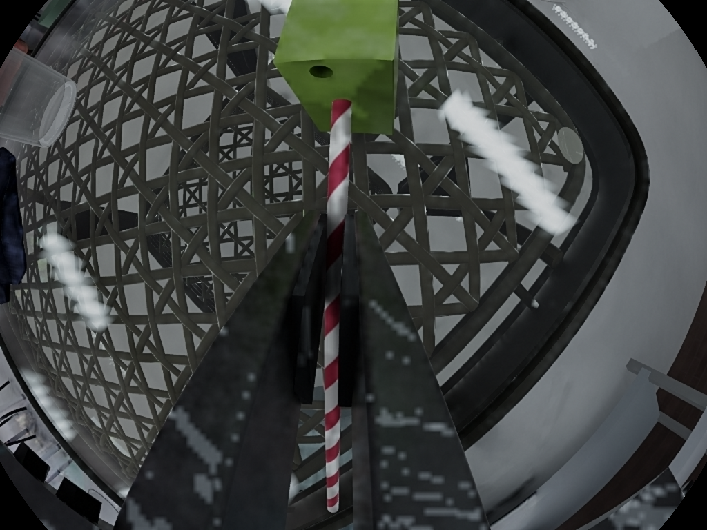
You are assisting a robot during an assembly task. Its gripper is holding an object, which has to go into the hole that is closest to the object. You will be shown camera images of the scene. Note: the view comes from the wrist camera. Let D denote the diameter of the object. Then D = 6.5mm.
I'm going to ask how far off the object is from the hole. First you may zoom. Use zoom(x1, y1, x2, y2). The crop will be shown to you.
zoom(270, 50, 390, 170)
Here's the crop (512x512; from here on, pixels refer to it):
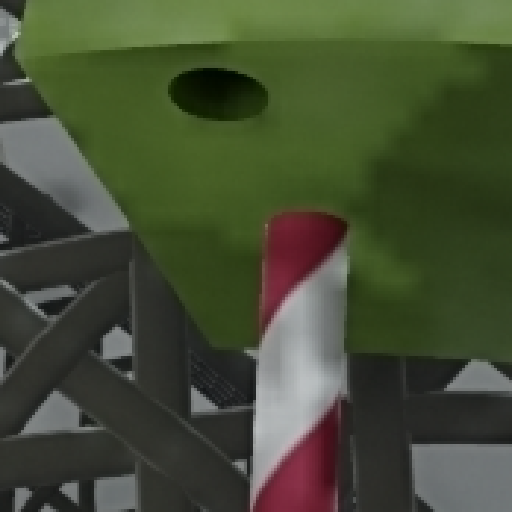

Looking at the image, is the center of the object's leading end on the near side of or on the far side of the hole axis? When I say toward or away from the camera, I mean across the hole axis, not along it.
Far side

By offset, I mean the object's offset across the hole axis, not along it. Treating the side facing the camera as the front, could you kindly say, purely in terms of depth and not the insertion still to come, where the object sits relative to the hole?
Behind it

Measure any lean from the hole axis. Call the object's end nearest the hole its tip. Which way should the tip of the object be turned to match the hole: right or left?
Right

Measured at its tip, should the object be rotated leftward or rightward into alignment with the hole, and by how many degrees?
Rightward, 4°

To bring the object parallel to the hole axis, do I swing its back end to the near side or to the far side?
Near side

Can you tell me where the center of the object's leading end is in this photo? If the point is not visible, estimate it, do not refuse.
(307, 226)

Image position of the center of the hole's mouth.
(218, 95)

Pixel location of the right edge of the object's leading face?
(349, 229)

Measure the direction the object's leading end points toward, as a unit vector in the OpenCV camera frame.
[0.04, -0.98, -0.19]

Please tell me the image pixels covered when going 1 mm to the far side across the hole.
6.9

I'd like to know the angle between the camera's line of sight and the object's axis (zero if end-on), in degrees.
68°

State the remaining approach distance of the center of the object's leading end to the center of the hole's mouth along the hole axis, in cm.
0.67 cm

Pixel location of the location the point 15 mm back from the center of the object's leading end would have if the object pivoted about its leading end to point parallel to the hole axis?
(285, 396)

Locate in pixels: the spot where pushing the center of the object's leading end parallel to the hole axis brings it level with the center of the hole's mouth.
(317, 156)
